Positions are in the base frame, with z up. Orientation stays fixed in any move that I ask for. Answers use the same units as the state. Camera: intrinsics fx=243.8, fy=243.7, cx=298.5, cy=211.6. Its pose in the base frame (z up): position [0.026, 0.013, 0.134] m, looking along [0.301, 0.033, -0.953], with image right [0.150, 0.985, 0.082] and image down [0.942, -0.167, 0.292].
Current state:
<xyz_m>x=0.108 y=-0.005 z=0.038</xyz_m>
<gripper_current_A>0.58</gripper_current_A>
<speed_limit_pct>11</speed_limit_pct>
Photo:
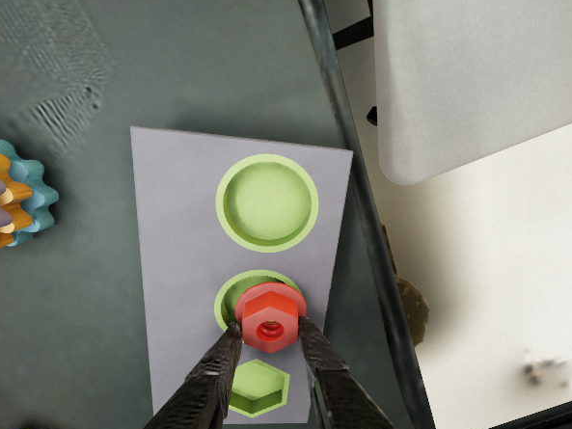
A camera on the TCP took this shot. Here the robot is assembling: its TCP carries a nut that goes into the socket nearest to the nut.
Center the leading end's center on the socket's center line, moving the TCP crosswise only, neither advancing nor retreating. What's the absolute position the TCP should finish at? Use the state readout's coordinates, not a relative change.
x=0.108 y=-0.011 z=0.038
